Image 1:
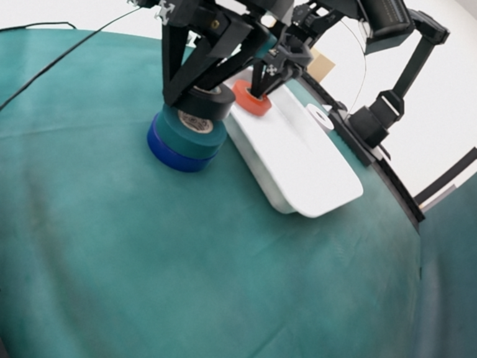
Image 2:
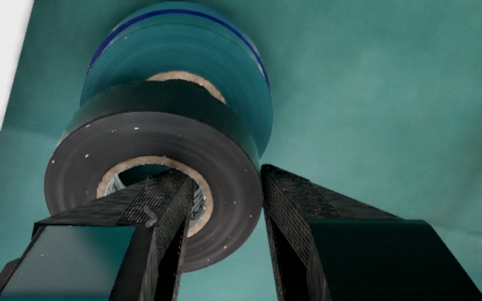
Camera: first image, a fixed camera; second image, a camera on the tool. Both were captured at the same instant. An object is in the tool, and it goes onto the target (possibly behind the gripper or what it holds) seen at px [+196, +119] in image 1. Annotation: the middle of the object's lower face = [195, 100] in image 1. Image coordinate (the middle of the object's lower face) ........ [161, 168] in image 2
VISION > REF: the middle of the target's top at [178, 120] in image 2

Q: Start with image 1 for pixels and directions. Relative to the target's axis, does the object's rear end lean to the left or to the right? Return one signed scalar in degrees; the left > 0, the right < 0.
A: +7
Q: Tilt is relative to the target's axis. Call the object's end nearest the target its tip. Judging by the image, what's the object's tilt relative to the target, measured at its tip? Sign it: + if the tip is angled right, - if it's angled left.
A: 7°
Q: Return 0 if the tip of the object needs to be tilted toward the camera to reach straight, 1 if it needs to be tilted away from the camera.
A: 1
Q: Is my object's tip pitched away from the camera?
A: No.
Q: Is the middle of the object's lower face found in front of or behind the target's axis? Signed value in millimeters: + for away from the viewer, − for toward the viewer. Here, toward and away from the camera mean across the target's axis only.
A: +11.2
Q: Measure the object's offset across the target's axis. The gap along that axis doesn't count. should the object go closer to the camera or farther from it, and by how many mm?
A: closer to the camera, 11.2 mm
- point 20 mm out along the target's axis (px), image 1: [205, 103]
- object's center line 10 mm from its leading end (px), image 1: [199, 91]
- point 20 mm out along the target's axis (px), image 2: [174, 144]
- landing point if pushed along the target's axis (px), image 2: [163, 154]
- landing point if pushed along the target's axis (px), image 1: [190, 109]
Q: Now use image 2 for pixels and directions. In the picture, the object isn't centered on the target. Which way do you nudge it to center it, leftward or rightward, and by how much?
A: Rightward, 3.2 mm
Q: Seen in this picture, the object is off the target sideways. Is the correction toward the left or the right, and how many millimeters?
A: Toward the right, 3.2 mm
